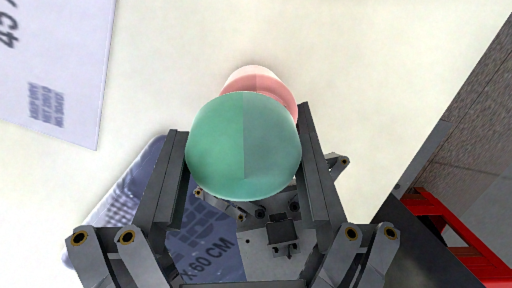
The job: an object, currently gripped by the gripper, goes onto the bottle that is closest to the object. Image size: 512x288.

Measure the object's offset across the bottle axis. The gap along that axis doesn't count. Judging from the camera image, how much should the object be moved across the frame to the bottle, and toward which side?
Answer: 10.3 mm toward the right
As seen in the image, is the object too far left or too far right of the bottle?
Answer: Too far left
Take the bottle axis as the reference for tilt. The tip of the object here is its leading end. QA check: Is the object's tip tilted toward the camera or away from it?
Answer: The tip is tilted 12° toward the camera.
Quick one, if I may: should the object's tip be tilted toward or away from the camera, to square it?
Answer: Away
